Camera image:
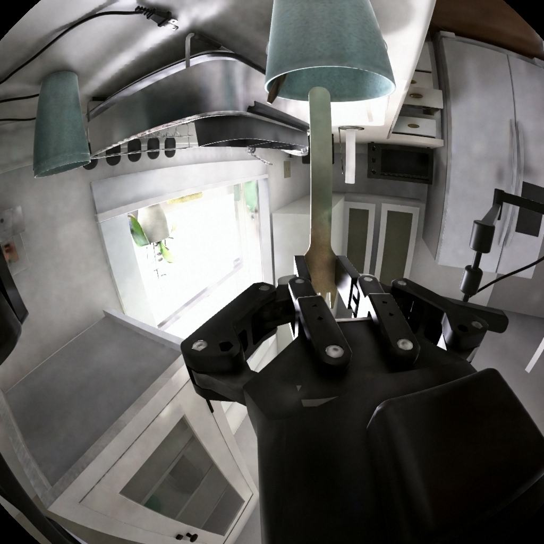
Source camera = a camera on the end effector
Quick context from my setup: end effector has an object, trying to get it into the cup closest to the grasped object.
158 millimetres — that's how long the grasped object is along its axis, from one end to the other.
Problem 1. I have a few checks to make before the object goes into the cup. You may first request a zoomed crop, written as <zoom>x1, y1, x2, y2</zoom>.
<zoom>170, 0, 480, 310</zoom>
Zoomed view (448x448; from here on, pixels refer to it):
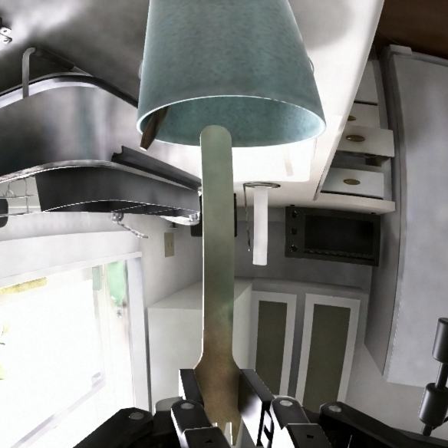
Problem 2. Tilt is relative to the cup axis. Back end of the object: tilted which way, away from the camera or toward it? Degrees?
Toward the camera, 4.1°
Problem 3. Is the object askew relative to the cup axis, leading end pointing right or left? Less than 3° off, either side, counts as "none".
none
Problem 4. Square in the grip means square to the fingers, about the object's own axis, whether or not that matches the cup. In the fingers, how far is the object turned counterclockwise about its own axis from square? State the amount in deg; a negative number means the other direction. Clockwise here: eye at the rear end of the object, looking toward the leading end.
-1.2
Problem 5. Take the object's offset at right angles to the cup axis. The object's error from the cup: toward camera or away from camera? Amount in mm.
Toward camera, 9.1 mm.
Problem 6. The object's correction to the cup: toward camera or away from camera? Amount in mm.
Away from camera, 9.1 mm.
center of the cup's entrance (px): (231, 127)
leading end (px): (215, 125)
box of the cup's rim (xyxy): [140, 96, 322, 147]
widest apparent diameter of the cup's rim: 182 px
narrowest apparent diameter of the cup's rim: 51 px
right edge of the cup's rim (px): (320, 132)
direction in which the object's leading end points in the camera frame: [-0.03, -0.93, -0.37]
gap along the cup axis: 0.20 cm
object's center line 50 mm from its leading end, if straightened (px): (219, 229)
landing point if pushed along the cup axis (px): (214, 122)
